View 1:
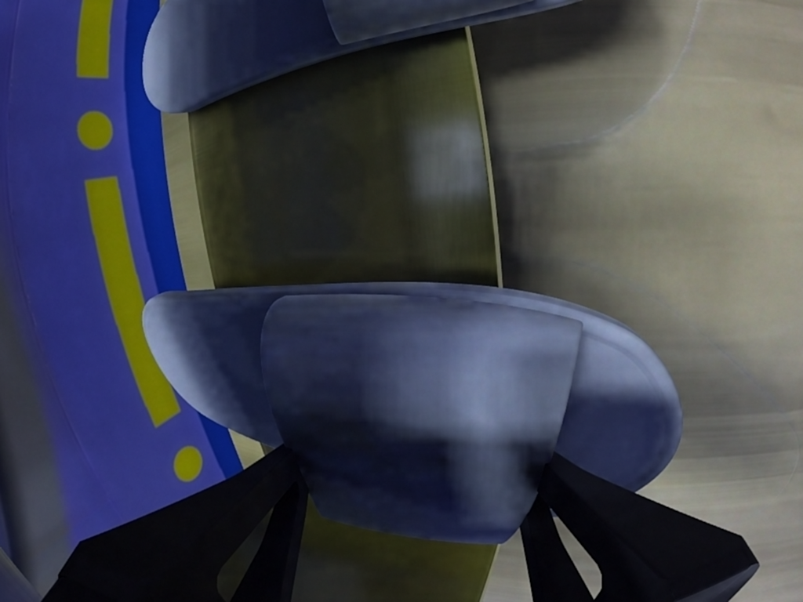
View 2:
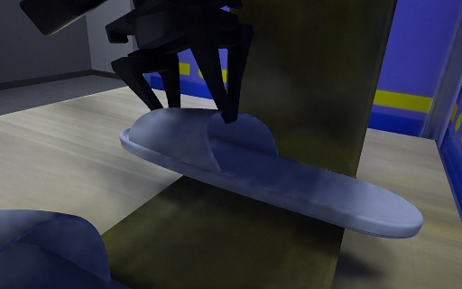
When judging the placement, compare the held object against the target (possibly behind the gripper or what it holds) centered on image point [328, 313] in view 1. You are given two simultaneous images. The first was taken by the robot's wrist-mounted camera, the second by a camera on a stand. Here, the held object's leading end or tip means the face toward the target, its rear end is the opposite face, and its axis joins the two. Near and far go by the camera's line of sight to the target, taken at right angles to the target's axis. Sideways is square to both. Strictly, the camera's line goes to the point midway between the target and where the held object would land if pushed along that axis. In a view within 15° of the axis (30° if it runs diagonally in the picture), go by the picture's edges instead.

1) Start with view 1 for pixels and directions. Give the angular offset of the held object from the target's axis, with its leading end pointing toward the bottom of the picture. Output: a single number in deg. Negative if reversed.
-8
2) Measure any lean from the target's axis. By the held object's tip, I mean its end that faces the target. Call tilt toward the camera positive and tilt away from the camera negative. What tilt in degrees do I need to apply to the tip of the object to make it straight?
-7°
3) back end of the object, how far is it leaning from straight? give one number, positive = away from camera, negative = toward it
+7°
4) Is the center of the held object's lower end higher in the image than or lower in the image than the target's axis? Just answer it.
lower
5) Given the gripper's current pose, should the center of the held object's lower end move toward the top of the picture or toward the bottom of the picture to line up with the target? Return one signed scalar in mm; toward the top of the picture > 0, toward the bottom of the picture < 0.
+28.0
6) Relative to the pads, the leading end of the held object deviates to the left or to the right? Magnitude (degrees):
right, 22°
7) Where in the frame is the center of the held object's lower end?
(335, 389)
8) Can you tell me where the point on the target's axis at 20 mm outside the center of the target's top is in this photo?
(302, 329)
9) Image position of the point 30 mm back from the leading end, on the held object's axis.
(296, 438)
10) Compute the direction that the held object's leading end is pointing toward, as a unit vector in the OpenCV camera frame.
[0.38, -0.47, 0.80]
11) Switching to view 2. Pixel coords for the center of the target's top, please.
(243, 211)
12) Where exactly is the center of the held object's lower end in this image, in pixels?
(248, 174)
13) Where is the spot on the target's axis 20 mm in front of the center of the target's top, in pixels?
(245, 189)
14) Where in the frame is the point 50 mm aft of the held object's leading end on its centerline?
(259, 117)
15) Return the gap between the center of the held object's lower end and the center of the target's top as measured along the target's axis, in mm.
18.7 mm
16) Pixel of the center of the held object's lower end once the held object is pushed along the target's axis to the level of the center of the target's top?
(246, 192)
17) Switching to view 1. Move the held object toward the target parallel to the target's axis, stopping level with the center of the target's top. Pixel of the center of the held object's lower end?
(356, 370)
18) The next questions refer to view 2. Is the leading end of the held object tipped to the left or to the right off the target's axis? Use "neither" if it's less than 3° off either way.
left
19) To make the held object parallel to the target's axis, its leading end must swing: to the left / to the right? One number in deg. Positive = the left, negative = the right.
-5
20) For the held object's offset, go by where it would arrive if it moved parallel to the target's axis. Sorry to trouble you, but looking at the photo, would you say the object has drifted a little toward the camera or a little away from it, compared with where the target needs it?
away
